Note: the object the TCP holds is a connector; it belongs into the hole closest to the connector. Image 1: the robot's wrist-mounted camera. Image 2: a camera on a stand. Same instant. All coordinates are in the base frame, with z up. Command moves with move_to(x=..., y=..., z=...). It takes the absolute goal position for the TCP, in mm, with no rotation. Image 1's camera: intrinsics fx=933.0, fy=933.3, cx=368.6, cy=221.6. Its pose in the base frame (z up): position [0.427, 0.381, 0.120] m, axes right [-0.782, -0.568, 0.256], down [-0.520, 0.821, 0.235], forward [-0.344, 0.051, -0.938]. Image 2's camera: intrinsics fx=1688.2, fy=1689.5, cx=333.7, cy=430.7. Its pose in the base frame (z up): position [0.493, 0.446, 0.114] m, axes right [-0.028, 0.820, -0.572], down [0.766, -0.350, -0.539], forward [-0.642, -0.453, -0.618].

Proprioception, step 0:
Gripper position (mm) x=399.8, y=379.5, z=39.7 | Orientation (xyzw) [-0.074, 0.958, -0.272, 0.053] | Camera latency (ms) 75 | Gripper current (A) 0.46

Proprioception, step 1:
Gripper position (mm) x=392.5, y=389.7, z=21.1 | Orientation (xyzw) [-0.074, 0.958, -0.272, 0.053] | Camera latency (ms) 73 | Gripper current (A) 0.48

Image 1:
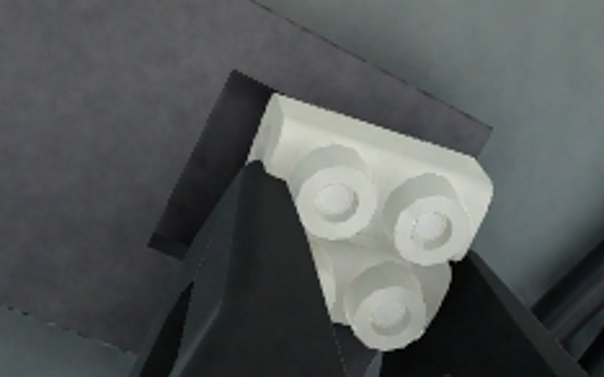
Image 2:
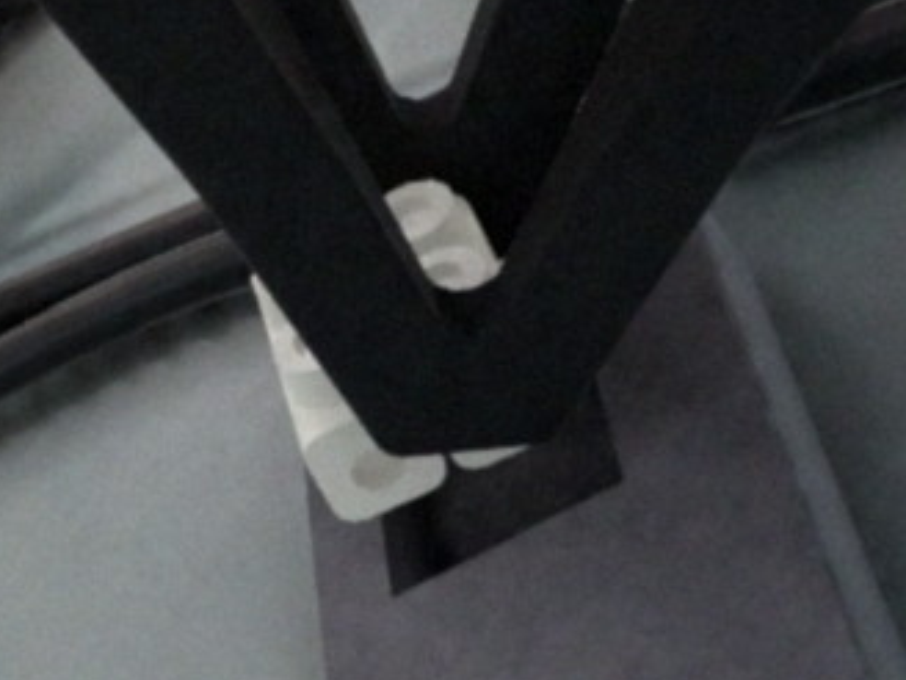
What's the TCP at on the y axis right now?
389.7 mm
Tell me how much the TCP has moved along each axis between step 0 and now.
x=-7.3, y=10.2, z=-18.6
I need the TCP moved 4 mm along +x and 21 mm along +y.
move_to(x=396.5, y=410.7, z=21.1)
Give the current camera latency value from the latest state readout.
73 ms
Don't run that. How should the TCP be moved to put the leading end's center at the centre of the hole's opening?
move_to(x=396.5, y=393.4, z=17.7)
